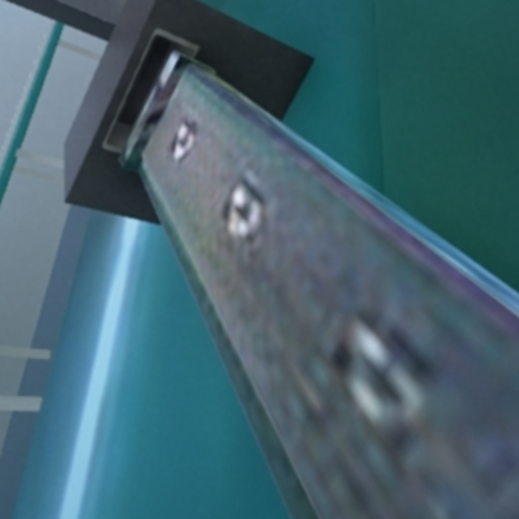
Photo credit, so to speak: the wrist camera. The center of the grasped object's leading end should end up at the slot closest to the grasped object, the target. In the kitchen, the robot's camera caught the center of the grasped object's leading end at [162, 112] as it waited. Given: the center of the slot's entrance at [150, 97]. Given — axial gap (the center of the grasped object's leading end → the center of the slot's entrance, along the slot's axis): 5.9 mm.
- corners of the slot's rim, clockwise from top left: [155, 33], [195, 50], [145, 155], [105, 143]
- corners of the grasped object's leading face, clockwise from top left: [172, 49], [209, 66], [154, 170], [116, 159]
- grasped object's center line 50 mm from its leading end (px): [237, 212]
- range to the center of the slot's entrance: 12.3 cm
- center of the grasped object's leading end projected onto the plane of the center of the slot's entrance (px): [158, 106]
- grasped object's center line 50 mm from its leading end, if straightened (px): [226, 209]
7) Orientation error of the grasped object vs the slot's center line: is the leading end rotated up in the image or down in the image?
up
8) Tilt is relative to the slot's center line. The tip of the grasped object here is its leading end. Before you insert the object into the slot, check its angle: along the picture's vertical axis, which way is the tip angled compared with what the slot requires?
Up
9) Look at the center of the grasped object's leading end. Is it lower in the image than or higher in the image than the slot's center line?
lower
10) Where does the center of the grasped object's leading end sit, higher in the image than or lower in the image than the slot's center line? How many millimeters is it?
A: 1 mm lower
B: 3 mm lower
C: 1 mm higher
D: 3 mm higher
B
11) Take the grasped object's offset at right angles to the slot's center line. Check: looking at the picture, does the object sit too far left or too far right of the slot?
Too far right
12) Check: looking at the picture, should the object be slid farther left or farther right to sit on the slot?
Farther left
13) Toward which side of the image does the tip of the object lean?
Left
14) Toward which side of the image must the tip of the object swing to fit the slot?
Right
